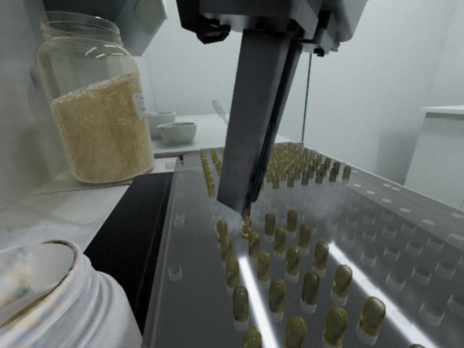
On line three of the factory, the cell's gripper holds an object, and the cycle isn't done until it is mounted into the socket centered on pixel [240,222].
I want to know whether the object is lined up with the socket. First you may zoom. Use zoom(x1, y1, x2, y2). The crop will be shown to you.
zoom(190, 170, 290, 270)
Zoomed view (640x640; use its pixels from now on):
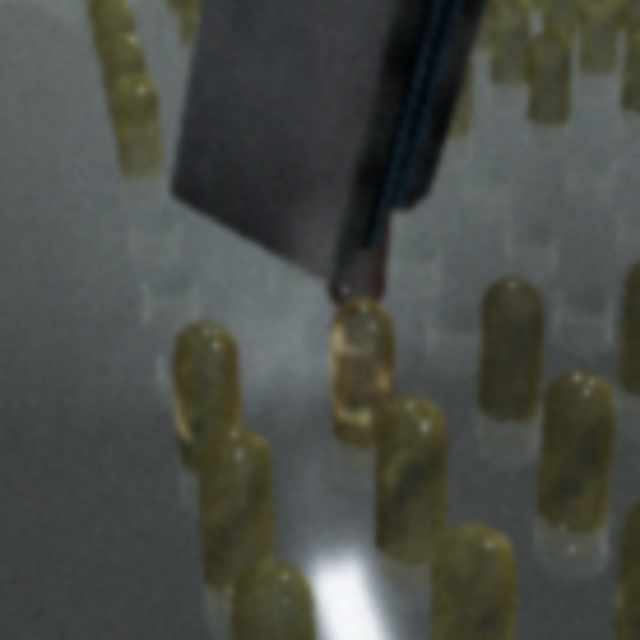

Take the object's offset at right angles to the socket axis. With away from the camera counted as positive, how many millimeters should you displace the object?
5.3 mm

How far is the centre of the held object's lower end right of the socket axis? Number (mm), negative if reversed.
+3.2

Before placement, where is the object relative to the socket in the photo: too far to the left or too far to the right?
It's too far to the right.
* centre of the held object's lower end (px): (354, 308)
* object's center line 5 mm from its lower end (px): (356, 268)
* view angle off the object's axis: 55 deg
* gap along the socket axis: 7.5 mm
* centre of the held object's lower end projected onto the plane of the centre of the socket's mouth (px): (354, 367)
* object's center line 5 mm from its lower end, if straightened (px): (354, 267)
